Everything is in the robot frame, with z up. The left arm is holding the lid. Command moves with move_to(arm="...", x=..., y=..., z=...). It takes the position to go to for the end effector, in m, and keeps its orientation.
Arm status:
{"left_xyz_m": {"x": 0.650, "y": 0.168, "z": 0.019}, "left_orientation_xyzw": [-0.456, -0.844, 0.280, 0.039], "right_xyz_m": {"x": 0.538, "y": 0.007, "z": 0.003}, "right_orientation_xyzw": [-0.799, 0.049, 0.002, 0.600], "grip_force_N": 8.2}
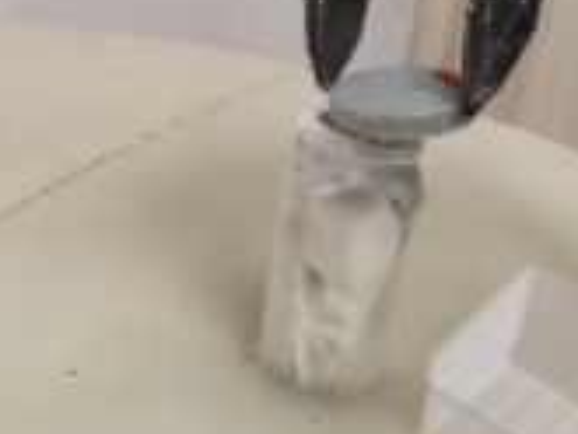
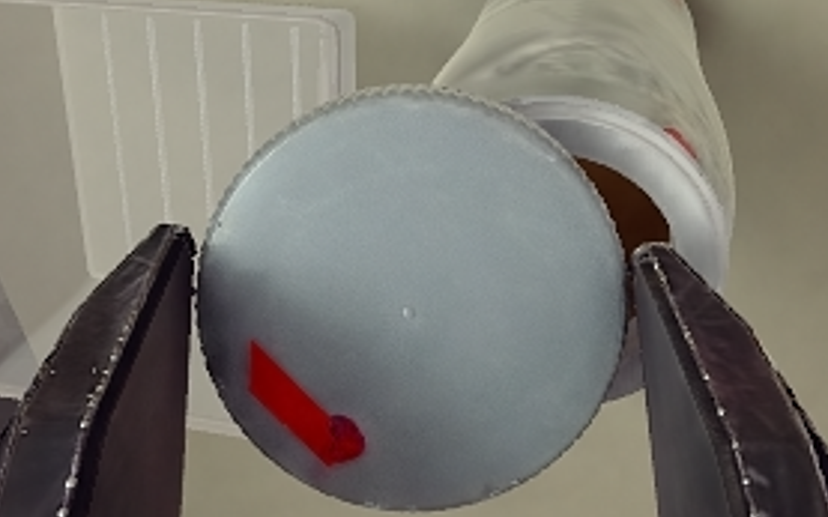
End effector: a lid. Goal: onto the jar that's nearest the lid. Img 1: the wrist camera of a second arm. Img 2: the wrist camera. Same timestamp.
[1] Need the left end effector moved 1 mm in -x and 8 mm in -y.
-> move_to(arm="left", x=0.649, y=0.160, z=0.019)
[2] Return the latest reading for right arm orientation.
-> [-0.799, 0.049, 0.002, 0.600]
